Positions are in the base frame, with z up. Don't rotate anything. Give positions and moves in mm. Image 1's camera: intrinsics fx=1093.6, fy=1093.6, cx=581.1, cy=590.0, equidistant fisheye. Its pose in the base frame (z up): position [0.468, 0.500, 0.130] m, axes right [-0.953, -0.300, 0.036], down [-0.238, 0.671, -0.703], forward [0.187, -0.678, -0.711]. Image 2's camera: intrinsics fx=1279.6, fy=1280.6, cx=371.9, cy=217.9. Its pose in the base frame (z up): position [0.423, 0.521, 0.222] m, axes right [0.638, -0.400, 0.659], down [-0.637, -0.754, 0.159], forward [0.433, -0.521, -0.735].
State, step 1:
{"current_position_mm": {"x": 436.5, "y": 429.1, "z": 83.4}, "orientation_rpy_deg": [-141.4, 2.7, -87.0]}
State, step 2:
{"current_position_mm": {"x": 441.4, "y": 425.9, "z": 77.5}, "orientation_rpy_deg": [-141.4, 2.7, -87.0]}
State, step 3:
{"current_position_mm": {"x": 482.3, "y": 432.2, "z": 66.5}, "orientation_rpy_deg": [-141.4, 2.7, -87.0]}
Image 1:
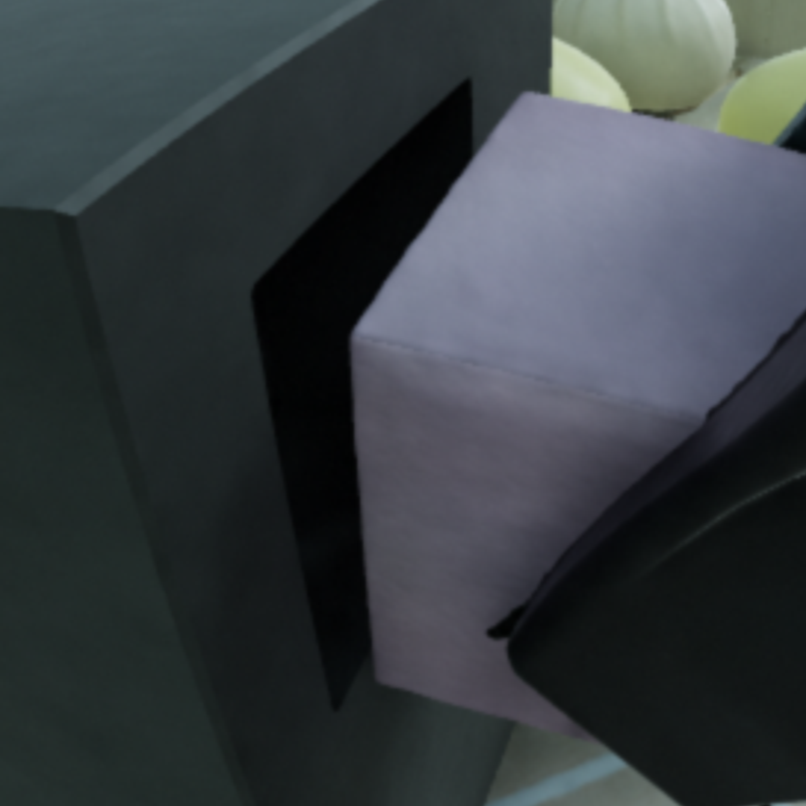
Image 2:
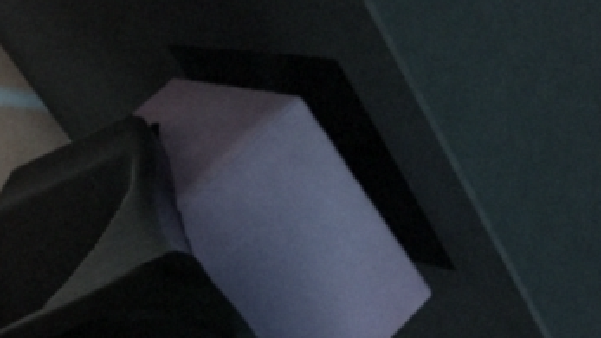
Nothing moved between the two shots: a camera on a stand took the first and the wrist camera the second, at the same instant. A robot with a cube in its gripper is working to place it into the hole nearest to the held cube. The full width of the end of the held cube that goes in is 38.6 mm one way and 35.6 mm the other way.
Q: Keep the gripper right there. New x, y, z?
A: {"x": 482.3, "y": 432.2, "z": 66.5}

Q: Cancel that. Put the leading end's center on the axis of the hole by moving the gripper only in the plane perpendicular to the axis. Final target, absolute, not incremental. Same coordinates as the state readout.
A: {"x": 482.2, "y": 435.0, "z": 67.7}

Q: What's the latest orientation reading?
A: [-141.4, 2.7, -87.0]
